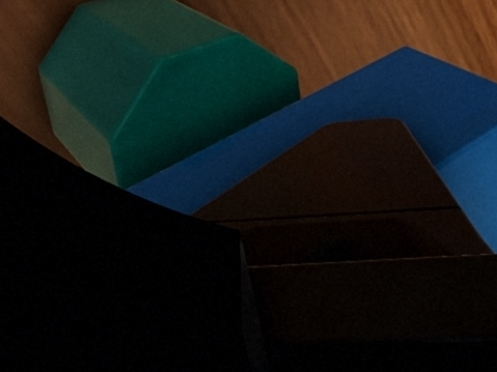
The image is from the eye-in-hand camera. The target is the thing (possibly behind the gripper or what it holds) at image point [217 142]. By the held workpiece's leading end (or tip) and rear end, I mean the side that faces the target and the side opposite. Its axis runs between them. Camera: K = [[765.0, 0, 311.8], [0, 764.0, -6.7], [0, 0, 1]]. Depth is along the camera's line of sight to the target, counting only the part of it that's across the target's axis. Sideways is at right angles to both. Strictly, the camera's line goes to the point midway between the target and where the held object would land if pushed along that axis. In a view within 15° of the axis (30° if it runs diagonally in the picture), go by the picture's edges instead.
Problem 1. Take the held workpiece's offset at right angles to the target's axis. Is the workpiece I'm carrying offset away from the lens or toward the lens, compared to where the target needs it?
It's offset away from the lens.
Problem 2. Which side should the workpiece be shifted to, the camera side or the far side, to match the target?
The camera side, 7 mm.
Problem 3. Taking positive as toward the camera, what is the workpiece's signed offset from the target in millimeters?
-7 mm
